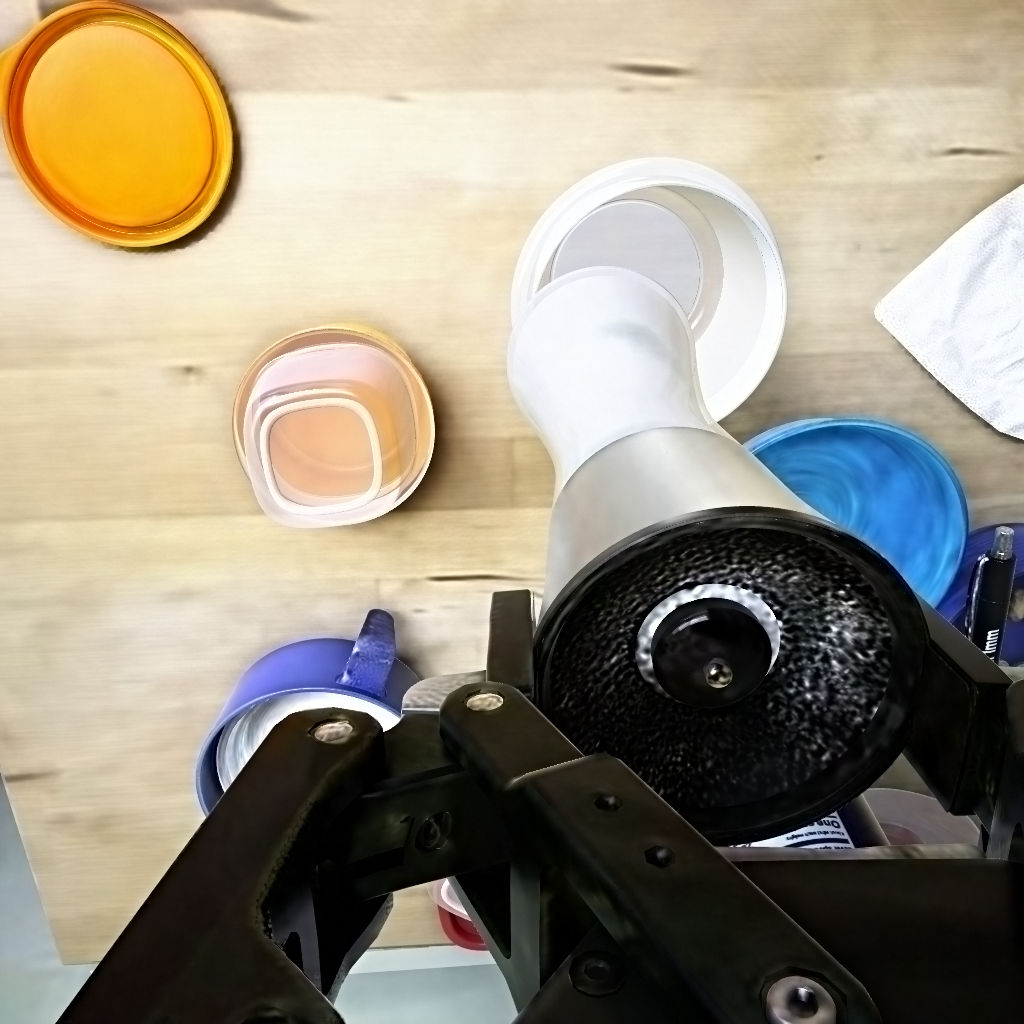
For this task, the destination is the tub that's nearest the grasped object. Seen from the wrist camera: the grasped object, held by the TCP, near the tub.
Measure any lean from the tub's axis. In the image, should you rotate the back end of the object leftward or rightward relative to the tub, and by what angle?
Rightward, 1.7°

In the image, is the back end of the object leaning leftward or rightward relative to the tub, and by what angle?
Leftward, 1.7°

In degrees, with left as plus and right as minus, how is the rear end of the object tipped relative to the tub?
+1.7°

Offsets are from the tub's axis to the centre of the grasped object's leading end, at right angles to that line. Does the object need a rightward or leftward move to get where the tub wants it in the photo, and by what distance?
Rightward, 19.6 mm

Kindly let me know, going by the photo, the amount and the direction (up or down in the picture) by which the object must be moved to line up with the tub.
Up, 12.9 mm
